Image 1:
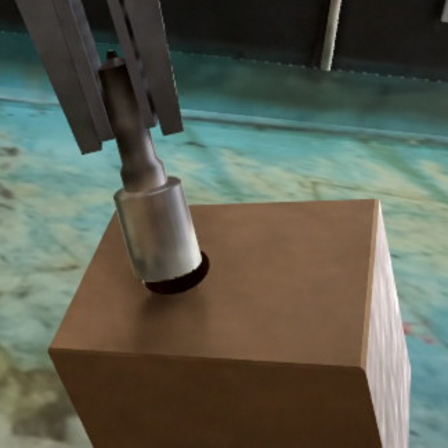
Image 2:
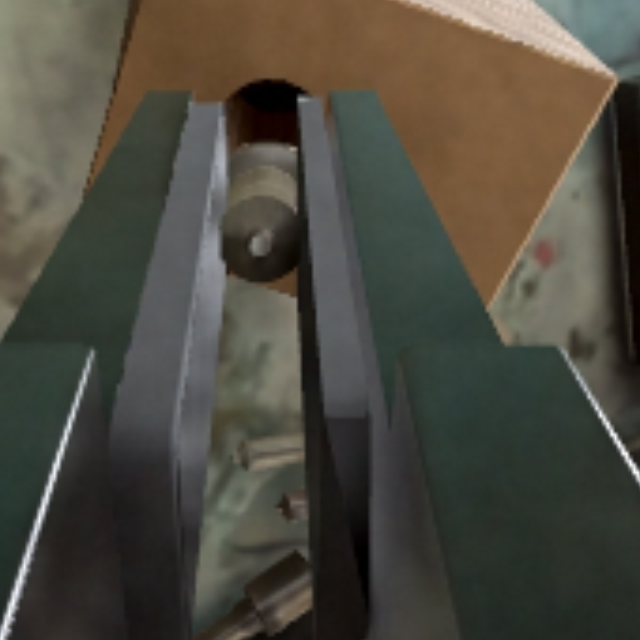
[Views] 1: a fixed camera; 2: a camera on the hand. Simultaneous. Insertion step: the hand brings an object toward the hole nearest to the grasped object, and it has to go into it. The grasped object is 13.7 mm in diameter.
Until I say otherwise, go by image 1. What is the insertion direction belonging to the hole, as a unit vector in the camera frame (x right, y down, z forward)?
[0.33, 0.83, 0.45]

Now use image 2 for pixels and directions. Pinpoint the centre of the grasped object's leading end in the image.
(266, 192)

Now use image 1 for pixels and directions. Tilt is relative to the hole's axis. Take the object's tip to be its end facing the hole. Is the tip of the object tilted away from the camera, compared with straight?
No

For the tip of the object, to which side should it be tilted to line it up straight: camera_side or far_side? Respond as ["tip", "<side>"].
["tip", "far_side"]

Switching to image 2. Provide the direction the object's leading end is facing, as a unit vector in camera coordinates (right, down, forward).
[0.01, -0.08, 1.00]

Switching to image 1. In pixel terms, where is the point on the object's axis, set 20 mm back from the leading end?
(142, 173)

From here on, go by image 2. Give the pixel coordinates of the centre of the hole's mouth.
(270, 132)

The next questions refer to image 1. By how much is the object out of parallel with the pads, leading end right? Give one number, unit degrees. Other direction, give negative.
0

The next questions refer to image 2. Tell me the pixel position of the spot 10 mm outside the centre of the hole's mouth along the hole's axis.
(268, 162)

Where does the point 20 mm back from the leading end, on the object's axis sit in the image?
(264, 209)

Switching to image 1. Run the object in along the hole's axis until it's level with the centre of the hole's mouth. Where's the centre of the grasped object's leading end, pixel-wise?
(175, 289)

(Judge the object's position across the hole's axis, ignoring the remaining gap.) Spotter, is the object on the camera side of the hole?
Yes

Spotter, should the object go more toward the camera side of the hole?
No

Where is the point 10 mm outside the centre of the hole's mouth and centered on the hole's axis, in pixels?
(162, 233)

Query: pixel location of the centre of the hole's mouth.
(175, 269)

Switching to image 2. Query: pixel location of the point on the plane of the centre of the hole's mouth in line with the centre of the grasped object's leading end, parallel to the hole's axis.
(267, 174)

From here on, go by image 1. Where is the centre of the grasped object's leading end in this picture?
(168, 268)
